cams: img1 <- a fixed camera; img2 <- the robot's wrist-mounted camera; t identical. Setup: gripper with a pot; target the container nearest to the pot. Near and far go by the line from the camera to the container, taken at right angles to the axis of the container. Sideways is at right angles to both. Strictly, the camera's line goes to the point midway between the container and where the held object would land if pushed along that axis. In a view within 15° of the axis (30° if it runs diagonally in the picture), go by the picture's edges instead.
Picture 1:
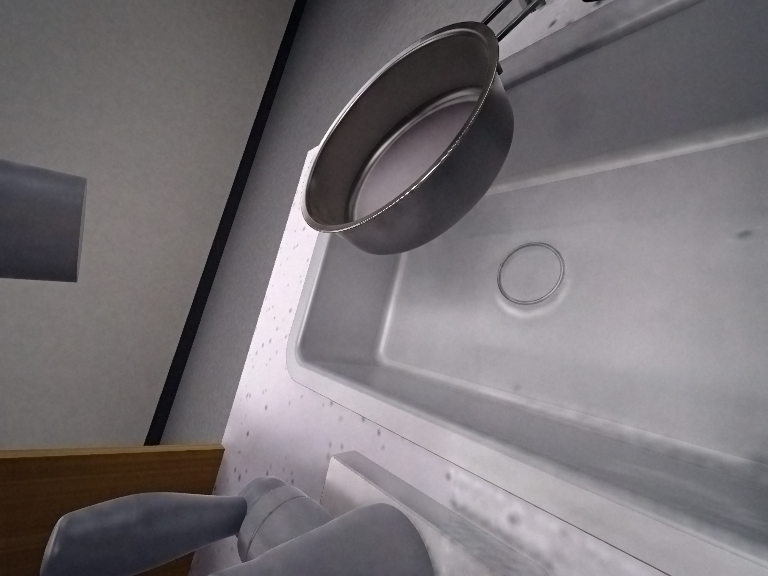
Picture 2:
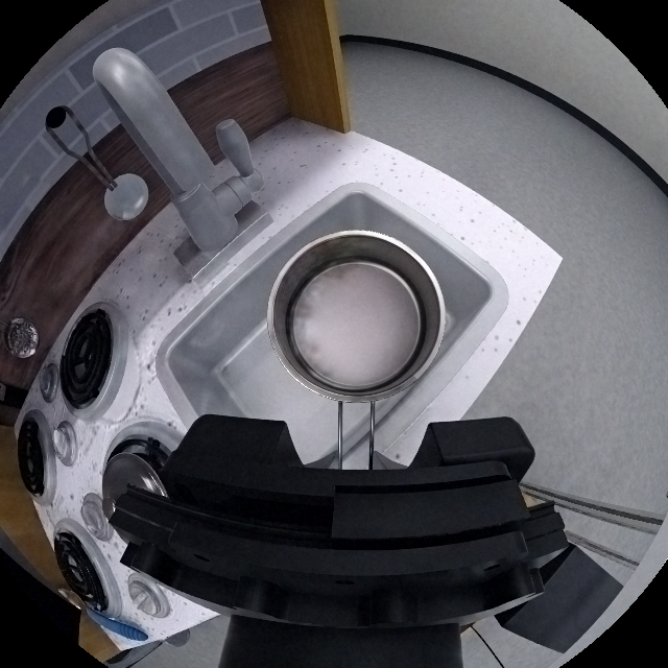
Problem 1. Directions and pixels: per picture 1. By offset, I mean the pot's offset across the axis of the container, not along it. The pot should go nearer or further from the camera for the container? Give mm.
Nearer, 26 mm.
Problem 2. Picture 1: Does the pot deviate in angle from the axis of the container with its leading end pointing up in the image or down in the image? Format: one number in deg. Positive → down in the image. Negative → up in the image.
8
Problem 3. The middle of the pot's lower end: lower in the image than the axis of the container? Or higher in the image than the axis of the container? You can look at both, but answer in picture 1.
higher
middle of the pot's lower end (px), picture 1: [419, 174]
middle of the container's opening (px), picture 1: [458, 235]
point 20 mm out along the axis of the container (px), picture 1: [432, 216]
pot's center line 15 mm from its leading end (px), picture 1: [400, 152]
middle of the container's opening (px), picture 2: [319, 323]
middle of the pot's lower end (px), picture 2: [356, 321]
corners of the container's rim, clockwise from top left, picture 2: [161, 357], [355, 186], [499, 288], [273, 517]
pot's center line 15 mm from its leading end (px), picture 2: [356, 315]
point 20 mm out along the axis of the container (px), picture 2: [314, 312]
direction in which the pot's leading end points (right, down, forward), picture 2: [0.07, 0.19, 0.98]
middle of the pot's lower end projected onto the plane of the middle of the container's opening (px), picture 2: [357, 331]
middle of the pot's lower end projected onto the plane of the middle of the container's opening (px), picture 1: [443, 194]
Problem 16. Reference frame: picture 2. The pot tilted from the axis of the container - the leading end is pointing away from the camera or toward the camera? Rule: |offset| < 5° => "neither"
away
